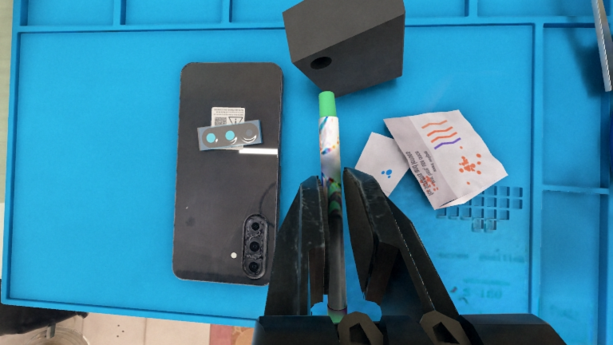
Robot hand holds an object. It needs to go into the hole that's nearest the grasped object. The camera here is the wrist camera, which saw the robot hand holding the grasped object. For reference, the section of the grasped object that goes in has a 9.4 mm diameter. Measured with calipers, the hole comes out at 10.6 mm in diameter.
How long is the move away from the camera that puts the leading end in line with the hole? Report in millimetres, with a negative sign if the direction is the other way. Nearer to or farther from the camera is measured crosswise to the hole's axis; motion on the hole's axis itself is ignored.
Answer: 1.8
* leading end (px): (326, 93)
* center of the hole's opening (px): (320, 63)
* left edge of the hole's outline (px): (310, 66)
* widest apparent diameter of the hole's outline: 22 px
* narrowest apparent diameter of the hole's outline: 11 px
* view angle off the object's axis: 69 degrees
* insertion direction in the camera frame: [-0.18, -0.98, 0.02]
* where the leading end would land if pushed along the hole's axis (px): (320, 61)
